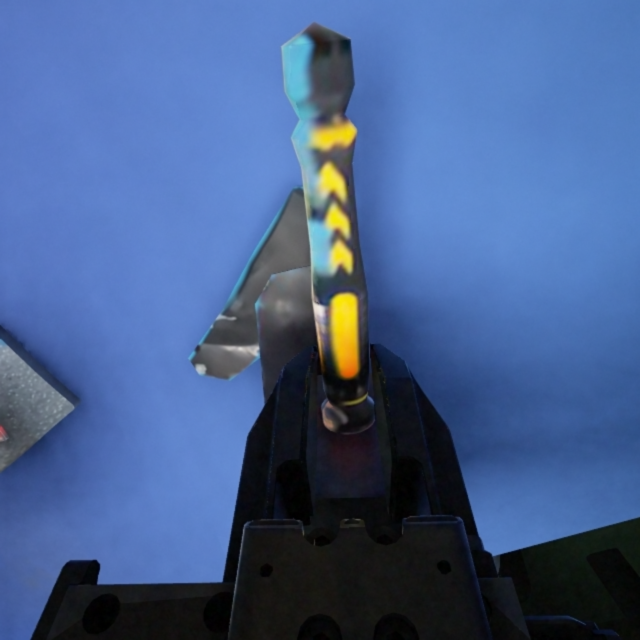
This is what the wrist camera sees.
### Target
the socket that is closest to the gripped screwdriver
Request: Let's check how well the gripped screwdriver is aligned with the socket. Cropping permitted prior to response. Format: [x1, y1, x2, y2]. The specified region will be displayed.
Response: [200, 260, 480, 540]
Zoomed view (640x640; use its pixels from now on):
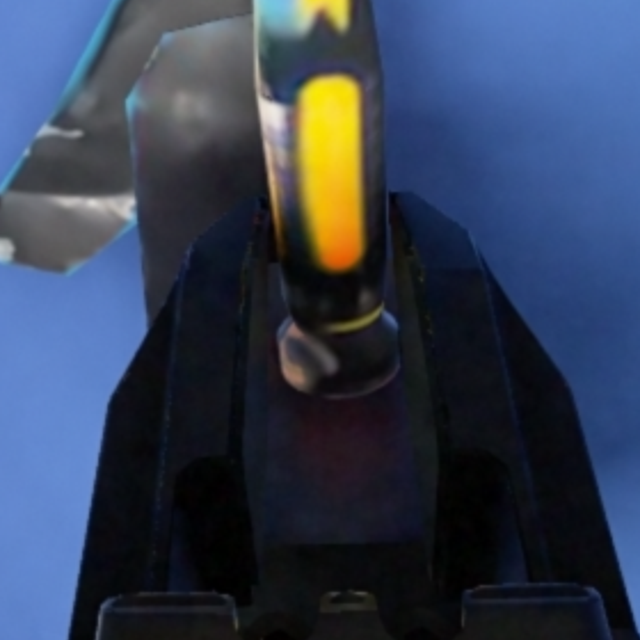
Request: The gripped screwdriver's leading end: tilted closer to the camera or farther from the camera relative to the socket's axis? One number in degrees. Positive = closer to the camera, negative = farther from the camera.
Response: 0
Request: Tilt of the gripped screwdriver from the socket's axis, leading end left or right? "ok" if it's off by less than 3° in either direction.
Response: ok
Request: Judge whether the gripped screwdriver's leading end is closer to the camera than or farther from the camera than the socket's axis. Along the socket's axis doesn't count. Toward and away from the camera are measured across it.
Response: Closer
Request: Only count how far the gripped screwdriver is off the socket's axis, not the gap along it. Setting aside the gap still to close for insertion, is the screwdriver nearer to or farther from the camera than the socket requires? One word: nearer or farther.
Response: nearer
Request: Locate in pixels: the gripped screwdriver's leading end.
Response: [340, 364]
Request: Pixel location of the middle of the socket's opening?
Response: [336, 342]
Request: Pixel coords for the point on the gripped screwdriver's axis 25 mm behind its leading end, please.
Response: [330, 246]
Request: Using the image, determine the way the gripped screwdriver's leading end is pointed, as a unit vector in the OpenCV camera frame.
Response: [0.10, 0.81, 0.59]
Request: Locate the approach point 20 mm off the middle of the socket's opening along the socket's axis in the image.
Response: [330, 256]
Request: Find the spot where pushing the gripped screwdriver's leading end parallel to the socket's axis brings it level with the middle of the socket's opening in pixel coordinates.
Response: [341, 392]
